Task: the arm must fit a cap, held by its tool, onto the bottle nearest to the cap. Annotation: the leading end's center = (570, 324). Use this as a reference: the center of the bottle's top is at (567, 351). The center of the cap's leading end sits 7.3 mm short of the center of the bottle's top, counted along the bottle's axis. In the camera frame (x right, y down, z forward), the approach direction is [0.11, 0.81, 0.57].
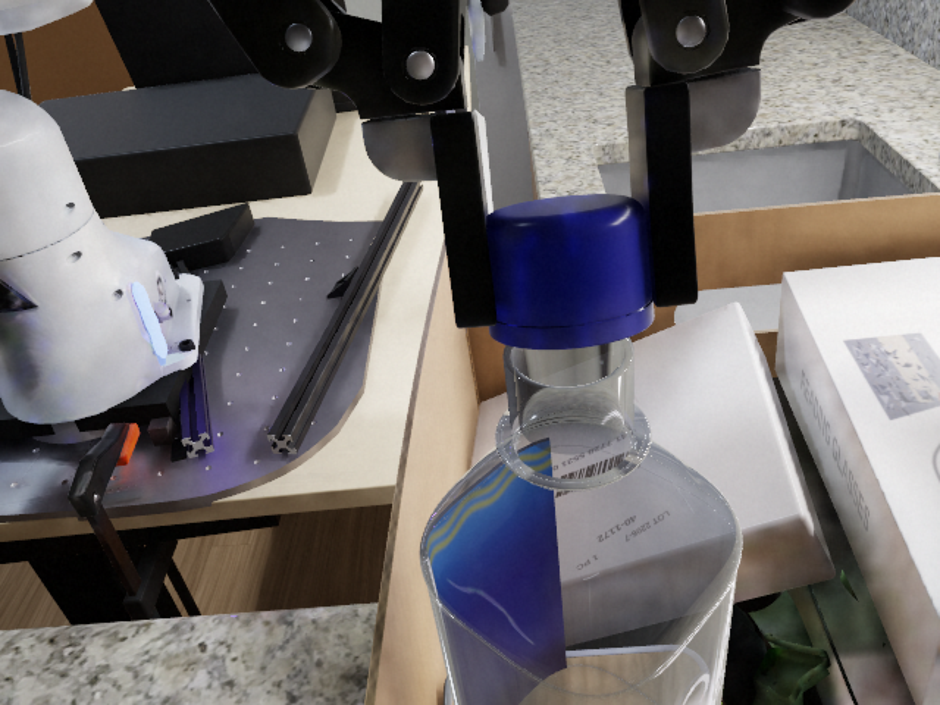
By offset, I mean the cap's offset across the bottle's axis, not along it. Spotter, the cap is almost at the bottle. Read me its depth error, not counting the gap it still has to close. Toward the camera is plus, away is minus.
+1.5 mm

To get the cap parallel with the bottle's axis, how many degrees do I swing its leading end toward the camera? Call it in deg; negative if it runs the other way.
-18

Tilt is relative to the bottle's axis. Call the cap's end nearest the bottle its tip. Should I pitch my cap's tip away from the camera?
Yes.

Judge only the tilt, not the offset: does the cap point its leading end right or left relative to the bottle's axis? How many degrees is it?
Right, 2°

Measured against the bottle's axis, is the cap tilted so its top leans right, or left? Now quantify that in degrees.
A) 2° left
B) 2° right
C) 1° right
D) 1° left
A

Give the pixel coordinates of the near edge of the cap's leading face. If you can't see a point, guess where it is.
(570, 349)

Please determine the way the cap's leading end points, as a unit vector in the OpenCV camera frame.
[0.12, 0.95, 0.30]

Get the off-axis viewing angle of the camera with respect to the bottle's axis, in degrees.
54°

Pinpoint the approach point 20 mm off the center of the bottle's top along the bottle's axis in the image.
(563, 261)

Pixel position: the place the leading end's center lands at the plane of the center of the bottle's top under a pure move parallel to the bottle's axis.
(572, 356)
